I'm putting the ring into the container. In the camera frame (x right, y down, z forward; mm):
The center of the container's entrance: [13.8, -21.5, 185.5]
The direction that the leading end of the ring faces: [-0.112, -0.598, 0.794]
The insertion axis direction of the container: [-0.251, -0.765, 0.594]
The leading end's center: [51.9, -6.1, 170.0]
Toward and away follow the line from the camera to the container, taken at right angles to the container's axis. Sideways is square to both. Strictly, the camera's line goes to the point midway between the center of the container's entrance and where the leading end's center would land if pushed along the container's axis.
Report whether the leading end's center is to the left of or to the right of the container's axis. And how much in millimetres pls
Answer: 29.7 mm right
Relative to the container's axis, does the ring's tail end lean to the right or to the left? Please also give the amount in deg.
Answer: 0.5° left
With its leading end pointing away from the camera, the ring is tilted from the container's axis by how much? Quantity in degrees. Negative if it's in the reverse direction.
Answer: +17.0
